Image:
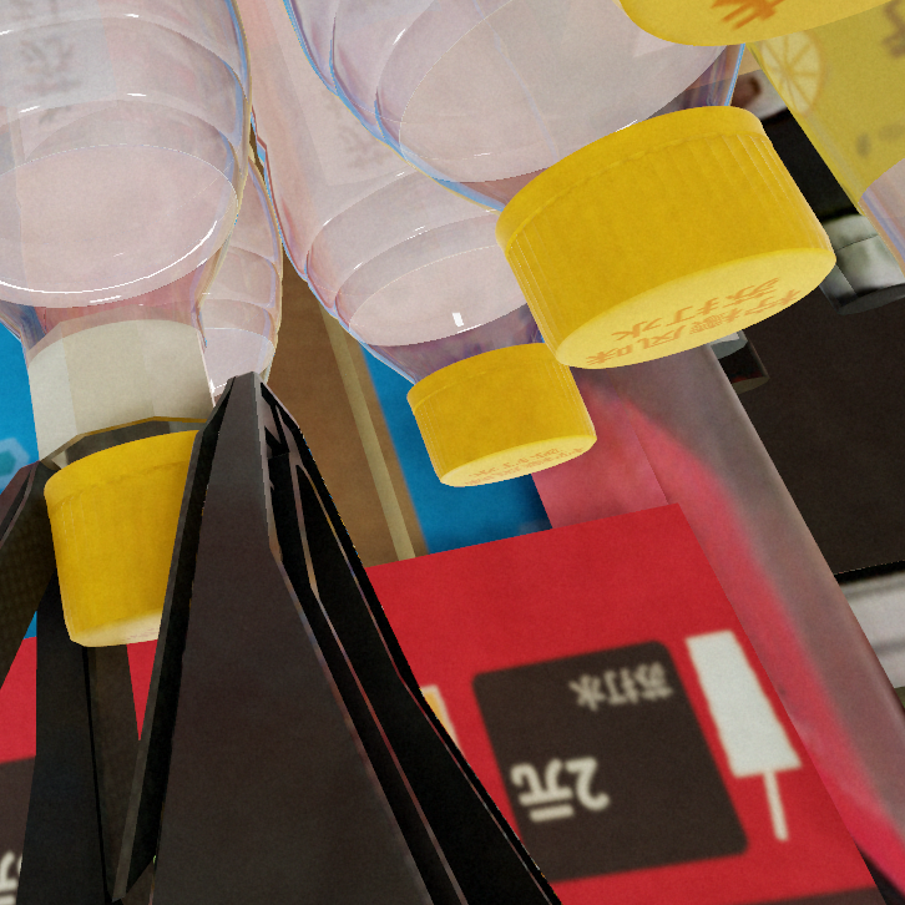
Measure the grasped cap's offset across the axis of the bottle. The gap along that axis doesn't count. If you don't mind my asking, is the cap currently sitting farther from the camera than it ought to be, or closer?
closer
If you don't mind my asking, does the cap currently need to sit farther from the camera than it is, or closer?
farther
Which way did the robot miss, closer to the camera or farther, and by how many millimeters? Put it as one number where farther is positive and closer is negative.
-3 mm
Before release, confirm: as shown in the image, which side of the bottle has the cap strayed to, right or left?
Right
